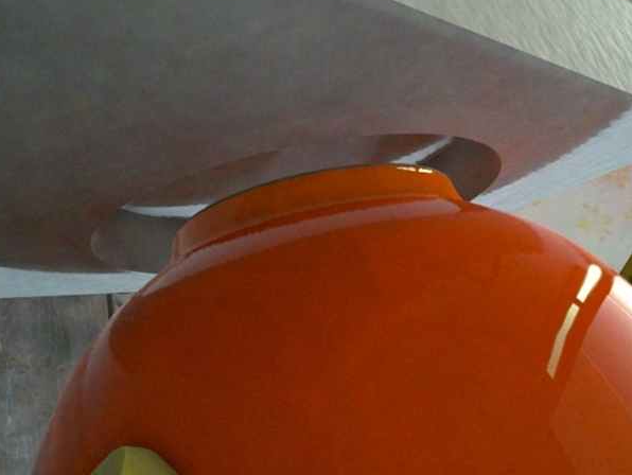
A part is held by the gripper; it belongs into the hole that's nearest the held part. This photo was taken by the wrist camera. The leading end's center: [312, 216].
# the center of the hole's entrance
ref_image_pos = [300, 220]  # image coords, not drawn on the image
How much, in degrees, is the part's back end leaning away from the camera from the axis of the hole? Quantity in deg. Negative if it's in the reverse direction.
-1

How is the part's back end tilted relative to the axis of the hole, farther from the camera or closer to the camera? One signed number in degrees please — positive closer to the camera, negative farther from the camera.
1

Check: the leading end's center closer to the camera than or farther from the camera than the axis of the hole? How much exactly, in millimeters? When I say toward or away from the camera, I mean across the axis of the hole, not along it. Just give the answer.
11.5 mm closer

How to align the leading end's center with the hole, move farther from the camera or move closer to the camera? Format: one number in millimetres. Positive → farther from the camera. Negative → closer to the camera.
11.5
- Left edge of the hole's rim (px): [103, 261]
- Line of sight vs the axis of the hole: 75°
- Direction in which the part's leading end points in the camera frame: [-0.20, -0.92, 0.35]
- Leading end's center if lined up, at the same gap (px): [303, 233]
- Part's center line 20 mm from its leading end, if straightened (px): [335, 319]
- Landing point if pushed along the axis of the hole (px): [309, 202]
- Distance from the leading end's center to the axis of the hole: 11.8 mm
